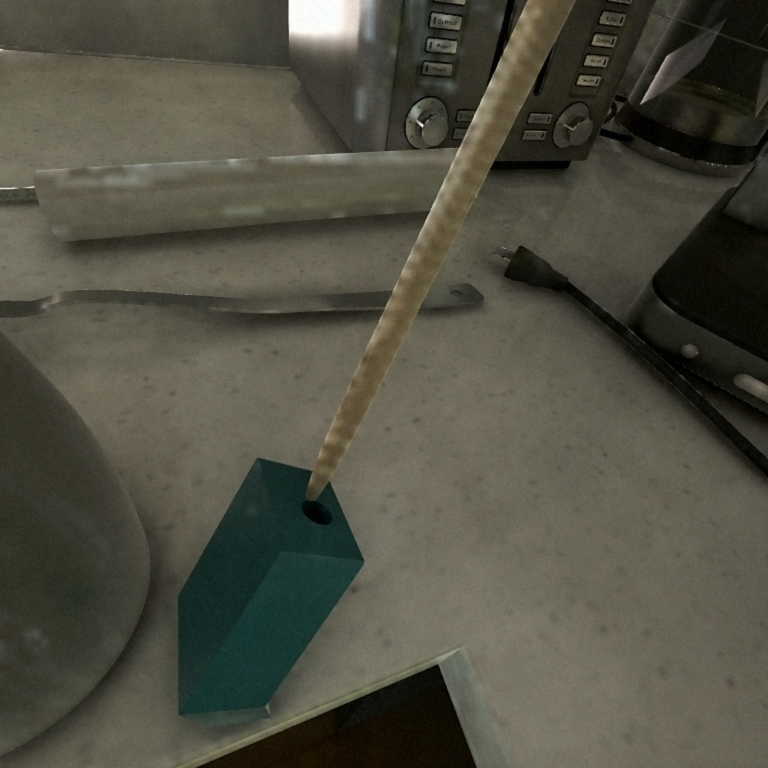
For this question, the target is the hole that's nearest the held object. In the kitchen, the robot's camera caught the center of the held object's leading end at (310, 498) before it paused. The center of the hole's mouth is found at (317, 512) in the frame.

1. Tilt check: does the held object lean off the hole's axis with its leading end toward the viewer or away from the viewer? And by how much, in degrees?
9° away
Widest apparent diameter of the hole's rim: 35 px
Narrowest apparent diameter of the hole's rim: 19 px
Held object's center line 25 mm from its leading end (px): (353, 409)
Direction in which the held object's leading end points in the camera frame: [-0.42, 0.83, 0.38]
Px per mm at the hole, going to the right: 4.4
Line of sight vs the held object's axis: 51°
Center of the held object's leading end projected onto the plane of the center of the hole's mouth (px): (305, 505)
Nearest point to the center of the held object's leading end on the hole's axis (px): (321, 505)
